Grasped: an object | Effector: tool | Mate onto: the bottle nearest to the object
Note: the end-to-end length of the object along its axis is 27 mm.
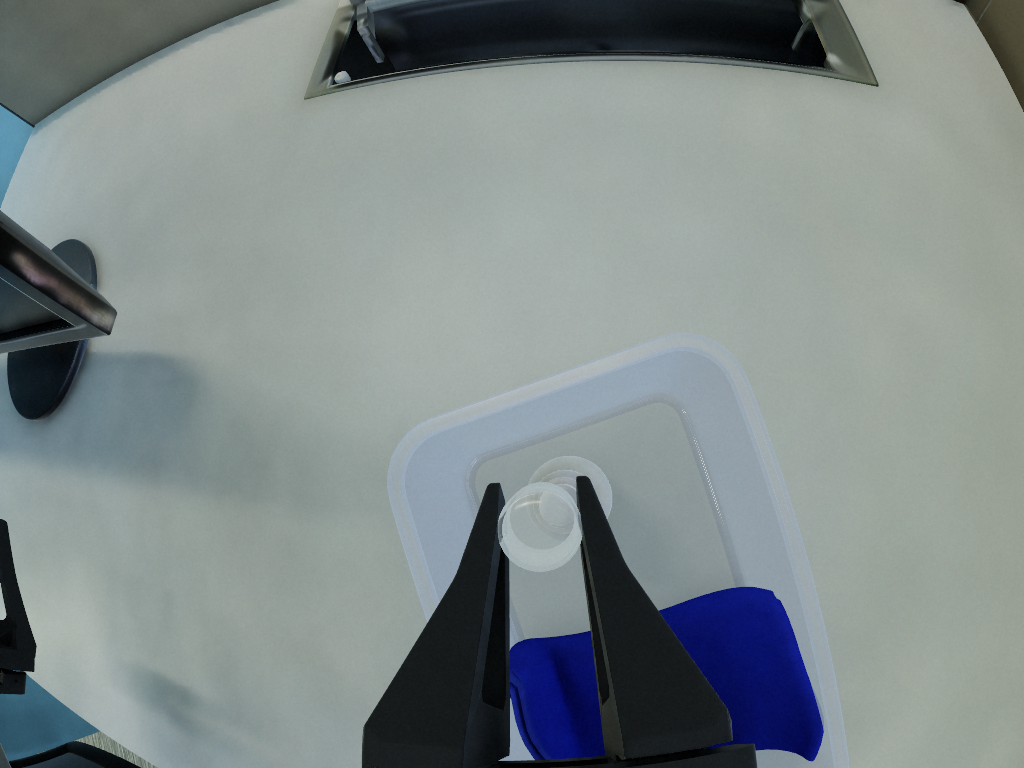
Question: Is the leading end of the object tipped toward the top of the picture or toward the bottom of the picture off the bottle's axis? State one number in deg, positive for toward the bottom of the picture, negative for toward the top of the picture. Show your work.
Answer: Leading end at [542, 517]
20 mm back along its center line: [540, 527]
If it were straight, that would be at [533, 523]
The difference has a component of 3.6 px toward the bottom of the picture
At about 3.8 px/mm, that's 3.6 / 3.8 = 0.9 mm
Its tail end leans asin(0.9 / 20) = 3° that way, so its leading end points toward the top of the picture
So: -3
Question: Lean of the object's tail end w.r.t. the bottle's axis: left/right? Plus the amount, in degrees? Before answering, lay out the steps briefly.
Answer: Leading end at [542, 517]
20 mm back along its center line: [540, 527]
If it were straight, that would be at [533, 523]
The difference has a component of 6.9 px right
At about 3.84 px/mm, that's 6.9 / 3.84 = 1.8 mm
Its tail end leans asin(1.8 / 20) = 5° that way, so its leading end points left
So: Right, 5°
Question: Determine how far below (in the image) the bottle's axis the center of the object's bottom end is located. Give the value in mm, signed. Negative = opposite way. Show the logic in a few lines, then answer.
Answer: Leading end at [542, 517], bottle at [559, 505]
Gap along the axis ≈ 12.4 mm
Pushed straight on, it lands at [546, 514]
Its miss has a component of 9.6 px toward the bottom of the picture
Scale that way ≈ 3.08 px/mm
Offset = 9.6 / 3.08 = 3.1 mm
So: 3.1
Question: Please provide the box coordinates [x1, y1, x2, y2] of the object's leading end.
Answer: [506, 482, 578, 552]
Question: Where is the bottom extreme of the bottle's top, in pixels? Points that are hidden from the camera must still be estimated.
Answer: [559, 526]
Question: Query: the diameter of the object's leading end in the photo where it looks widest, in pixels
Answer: 73 px
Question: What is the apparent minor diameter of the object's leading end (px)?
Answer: 70 px
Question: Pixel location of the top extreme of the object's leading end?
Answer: [542, 481]
